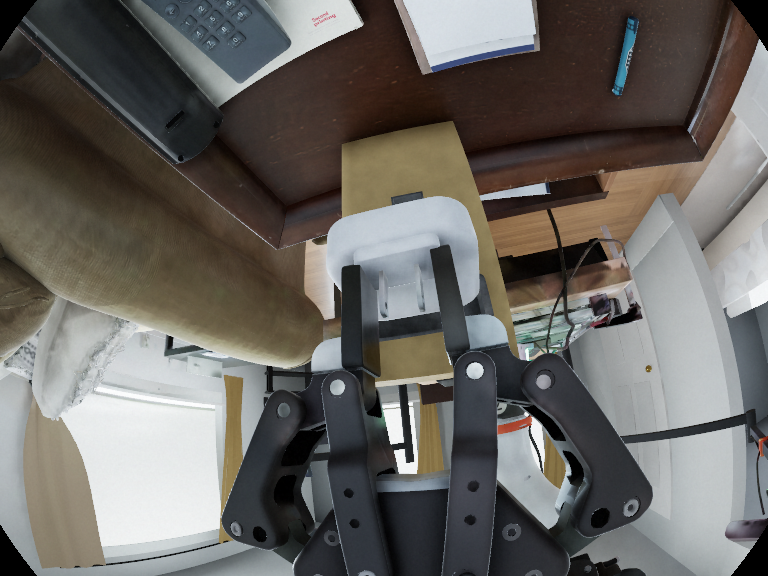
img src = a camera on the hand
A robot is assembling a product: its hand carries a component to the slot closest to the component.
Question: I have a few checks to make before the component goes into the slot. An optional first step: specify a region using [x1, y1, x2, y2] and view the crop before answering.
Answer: [290, 140, 540, 390]
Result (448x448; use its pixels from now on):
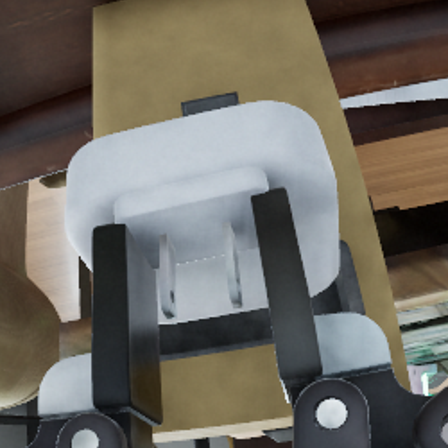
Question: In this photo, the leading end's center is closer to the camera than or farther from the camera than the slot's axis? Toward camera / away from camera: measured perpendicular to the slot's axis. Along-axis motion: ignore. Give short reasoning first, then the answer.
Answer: Leading end at (230, 282), slot at (239, 301)
Gap along the axis ≈ 10.8 mm
Pushed straight in, it lands at (235, 294)
Its miss has a component of 8.1 px farther from the camera
Scale that way ≈ 3.1 px/mm
Offset = 8.1 / 3.1 = 2.6 mm
So: Farther
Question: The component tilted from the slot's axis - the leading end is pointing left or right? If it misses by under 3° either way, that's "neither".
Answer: neither
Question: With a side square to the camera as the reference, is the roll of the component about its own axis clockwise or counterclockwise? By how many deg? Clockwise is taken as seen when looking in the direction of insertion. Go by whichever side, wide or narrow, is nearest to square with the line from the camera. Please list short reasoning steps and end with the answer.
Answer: Across its leading end, its midline runs from (157, 295) to (306, 269)
Square to the camera, that would run from (159, 309) to (301, 255)
So it's rolled about 13° clockwise
So: Clockwise, 13°
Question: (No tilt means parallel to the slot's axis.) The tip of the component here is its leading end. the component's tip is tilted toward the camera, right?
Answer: yes
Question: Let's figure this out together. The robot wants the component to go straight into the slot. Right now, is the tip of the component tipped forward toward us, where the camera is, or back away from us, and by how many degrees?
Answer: Forward toward us, 7 degrees.
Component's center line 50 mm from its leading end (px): (190, 179)
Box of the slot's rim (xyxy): [133, 244, 352, 358]
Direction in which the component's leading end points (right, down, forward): [0.26, 0.46, 0.85]
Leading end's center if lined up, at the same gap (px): (234, 290)
